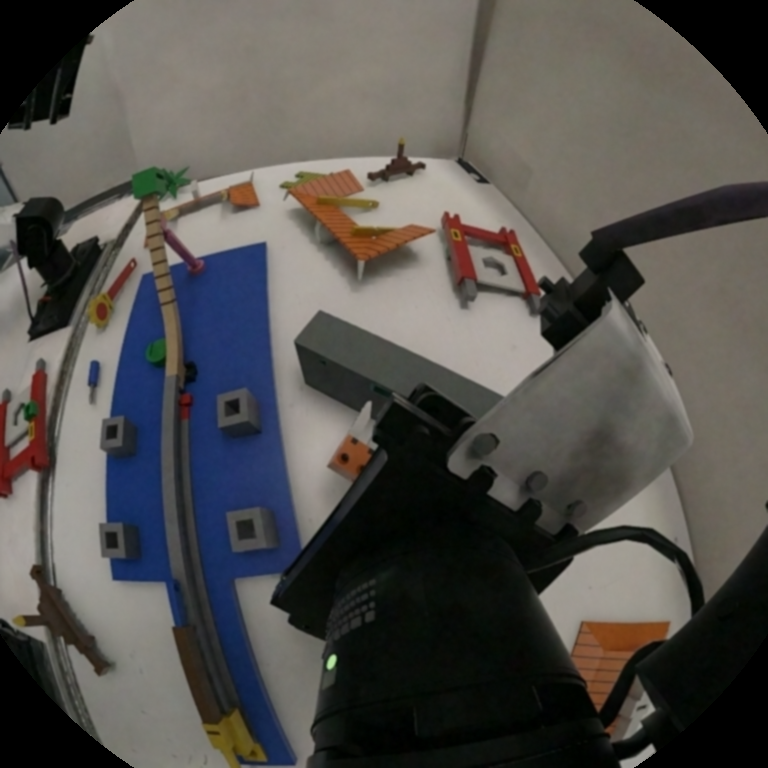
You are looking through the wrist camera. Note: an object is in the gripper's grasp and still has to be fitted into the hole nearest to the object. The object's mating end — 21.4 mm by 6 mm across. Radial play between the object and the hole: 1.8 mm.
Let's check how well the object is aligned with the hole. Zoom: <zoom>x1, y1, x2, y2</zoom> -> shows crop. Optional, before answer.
<zoom>340, 340, 500, 500</zoom>
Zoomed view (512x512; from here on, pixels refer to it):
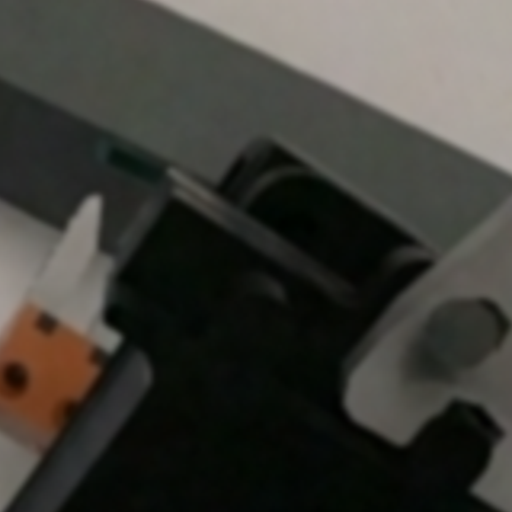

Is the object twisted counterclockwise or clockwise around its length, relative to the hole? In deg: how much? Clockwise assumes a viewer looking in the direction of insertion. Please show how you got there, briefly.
Across its leading end, its midline runs from (89, 197) to (167, 248)
Matched to the hole, that would run from (87, 203) to (171, 243)
So it's rolled about 16° clockwise
So: Clockwise, 16 deg

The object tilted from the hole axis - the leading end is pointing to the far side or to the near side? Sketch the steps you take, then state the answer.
If it were straight, the object would be seen about 67° from end-on
It's seen about 62° from end-on
Its rear end leans 67 - 62 = 5° to the near side, so its leading end points to the far side
So: Far side

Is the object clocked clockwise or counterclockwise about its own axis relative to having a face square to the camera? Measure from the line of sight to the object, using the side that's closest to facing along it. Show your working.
Across its leading end, its midline runs from (89, 197) to (167, 248)
Square to the camera, that would run from (88, 200) to (169, 246)
So it's rolled about 8° clockwise
So: Clockwise
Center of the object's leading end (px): (129, 223)
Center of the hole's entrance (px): (156, 176)
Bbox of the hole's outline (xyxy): [104, 141, 210, 211]
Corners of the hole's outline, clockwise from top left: (106, 141), (210, 192), (204, 211), (104, 161)
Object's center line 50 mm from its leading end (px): (16, 421)
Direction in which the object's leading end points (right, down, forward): [0.43, -0.72, 0.54]
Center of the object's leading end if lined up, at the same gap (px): (129, 222)
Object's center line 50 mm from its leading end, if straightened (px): (11, 425)
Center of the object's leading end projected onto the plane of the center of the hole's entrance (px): (155, 177)
